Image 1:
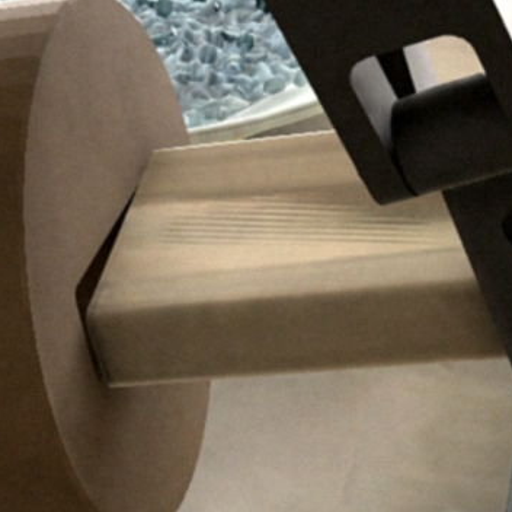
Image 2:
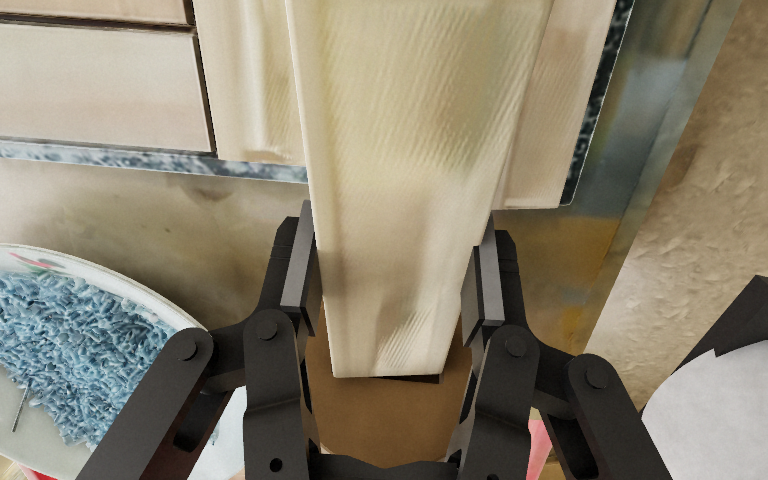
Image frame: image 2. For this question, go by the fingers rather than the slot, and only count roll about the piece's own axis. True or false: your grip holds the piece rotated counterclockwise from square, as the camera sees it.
True
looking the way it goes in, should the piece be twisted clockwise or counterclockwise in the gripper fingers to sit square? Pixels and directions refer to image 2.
clockwise
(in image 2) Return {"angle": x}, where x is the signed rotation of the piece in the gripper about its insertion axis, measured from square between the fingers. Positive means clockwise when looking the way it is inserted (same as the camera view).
{"angle": -6}
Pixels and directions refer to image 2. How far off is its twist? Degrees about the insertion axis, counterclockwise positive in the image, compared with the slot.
+8
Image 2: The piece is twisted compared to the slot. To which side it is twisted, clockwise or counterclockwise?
Counterclockwise
